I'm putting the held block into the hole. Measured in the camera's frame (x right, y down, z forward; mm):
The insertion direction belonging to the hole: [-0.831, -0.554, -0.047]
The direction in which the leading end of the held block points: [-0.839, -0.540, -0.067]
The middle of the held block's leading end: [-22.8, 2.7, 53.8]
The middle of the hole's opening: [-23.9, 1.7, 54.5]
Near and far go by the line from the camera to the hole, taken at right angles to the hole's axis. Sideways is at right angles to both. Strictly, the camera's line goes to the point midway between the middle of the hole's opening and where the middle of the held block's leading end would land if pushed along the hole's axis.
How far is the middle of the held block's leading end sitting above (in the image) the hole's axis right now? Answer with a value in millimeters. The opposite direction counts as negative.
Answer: 0
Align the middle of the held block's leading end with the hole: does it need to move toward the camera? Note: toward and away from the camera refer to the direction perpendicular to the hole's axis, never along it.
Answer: No
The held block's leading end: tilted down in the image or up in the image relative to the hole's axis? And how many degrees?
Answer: Down, 1.2°
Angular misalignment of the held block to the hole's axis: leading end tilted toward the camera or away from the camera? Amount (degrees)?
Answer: Toward, 0.9°
